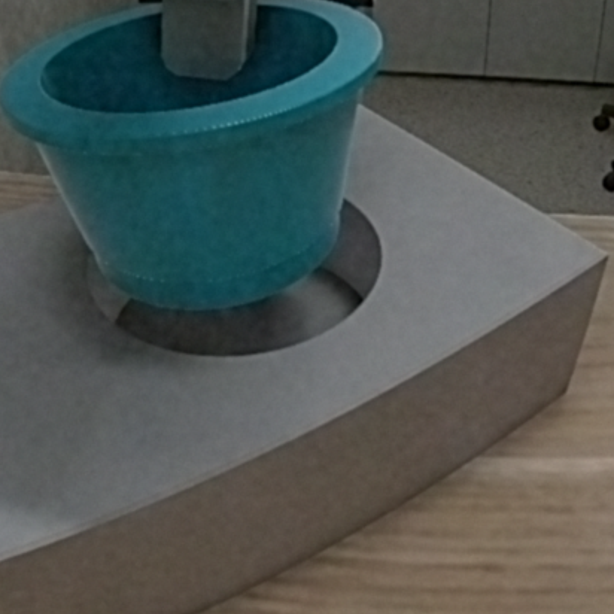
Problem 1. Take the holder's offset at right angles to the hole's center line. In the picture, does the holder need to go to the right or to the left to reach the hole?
It needs to go to the right.

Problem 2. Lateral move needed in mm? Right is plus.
3.3 mm

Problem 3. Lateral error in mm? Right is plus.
-3.3 mm

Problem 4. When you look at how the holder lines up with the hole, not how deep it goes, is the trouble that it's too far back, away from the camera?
Yes

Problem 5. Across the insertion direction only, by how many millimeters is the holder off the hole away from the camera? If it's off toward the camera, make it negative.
+4.2 mm

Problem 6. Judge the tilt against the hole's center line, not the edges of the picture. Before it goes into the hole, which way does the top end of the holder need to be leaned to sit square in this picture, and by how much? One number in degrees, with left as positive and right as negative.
-3°
